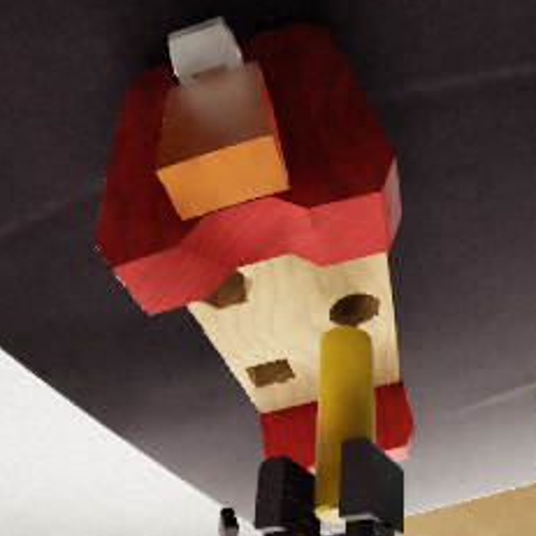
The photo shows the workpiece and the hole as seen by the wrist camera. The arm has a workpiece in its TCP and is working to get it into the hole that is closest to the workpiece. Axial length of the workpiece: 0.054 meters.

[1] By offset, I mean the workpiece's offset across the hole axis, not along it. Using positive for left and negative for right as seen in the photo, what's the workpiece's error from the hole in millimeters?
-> +4.8 mm

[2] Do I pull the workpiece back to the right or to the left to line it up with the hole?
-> right

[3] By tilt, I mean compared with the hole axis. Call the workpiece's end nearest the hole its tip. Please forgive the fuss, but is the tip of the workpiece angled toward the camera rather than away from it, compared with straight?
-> No

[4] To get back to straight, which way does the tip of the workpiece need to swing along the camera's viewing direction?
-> Toward the camera

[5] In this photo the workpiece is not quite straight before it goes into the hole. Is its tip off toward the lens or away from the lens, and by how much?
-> Away from the lens, 5°

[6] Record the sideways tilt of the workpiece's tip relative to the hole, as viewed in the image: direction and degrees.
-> Right, 10°

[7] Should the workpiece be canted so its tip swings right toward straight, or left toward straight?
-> Left
